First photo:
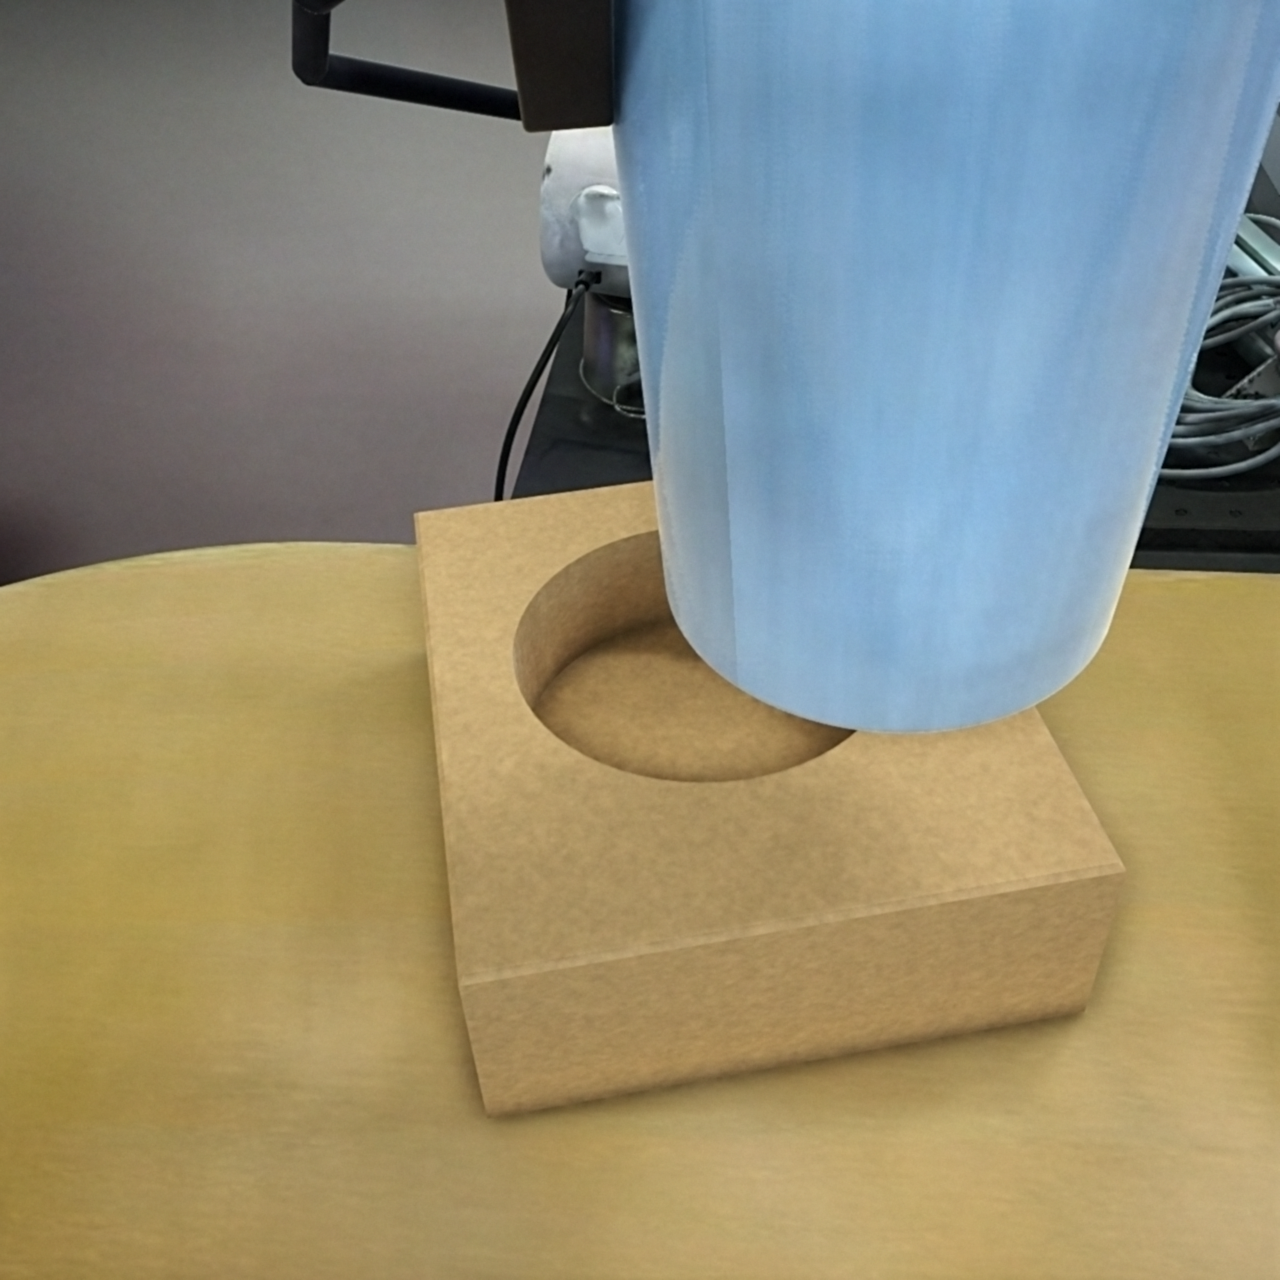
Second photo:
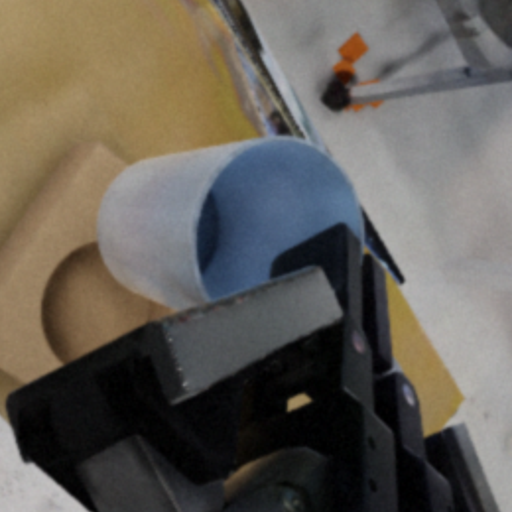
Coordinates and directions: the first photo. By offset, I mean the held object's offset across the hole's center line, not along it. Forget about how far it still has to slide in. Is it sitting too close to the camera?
Yes
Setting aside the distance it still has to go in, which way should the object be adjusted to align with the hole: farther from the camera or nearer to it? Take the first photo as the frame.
Farther
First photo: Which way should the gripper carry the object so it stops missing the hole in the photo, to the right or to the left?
It should carry it to the left.
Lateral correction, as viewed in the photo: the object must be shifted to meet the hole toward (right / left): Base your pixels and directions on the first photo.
Left
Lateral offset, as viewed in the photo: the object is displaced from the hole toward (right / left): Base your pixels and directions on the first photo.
Right
